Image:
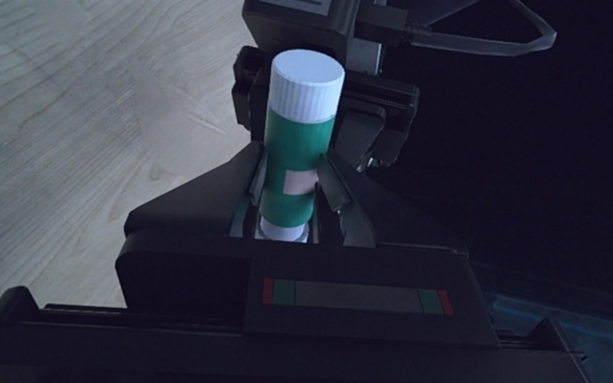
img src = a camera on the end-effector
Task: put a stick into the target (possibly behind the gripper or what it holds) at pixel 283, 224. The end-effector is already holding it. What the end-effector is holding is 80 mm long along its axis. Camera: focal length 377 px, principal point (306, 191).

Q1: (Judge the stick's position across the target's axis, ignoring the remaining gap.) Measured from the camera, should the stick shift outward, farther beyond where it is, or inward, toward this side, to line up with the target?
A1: Outward
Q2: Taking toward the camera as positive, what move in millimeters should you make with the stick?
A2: -1.8 mm
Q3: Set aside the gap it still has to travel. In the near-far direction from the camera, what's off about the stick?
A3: It's too near the camera.
